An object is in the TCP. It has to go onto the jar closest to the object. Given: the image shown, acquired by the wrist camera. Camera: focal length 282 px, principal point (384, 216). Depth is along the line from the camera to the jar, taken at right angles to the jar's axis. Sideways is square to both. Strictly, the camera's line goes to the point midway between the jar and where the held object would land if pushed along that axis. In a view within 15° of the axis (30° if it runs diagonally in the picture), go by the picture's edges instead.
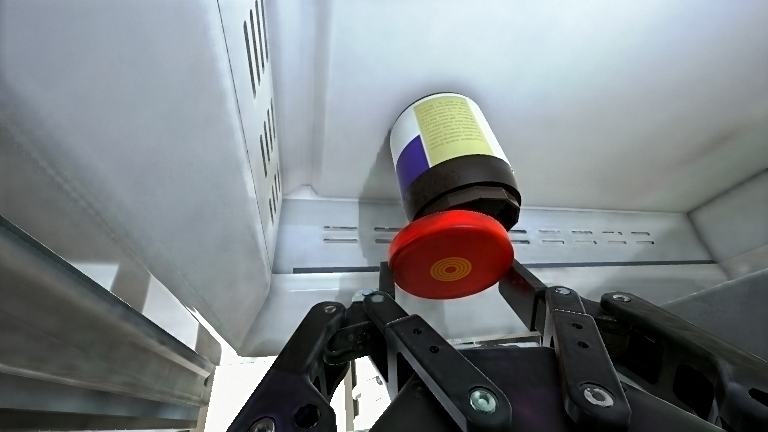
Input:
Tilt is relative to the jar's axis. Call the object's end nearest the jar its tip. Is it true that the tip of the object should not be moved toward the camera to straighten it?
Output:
No
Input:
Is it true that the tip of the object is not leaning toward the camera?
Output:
Yes
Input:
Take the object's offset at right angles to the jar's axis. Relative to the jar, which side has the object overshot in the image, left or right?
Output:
Left
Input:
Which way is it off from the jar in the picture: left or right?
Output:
Left
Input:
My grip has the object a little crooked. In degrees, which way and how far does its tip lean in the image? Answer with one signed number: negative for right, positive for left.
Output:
-2°
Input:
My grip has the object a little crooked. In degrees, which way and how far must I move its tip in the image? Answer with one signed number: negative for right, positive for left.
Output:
2°
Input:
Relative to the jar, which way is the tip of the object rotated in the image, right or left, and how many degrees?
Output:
Right, 2 degrees
